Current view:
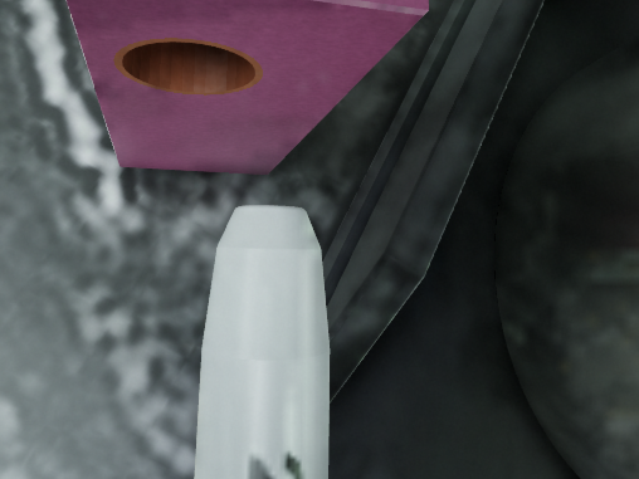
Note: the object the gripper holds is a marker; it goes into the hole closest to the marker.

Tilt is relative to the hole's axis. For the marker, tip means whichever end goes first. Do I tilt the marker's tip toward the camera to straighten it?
No.
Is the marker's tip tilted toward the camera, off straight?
Yes.
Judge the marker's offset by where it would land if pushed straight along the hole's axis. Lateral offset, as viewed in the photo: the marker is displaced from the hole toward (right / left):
Right
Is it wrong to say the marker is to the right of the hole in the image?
No
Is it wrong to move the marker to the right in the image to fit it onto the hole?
Yes
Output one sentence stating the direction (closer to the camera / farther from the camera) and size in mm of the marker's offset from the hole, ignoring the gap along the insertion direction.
The marker is 5 mm closer to the camera.
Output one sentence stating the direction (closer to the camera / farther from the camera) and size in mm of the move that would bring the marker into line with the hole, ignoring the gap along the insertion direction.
Move it 5 mm farther from the camera.
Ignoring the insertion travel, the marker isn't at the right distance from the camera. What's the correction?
Move it farther from the camera.
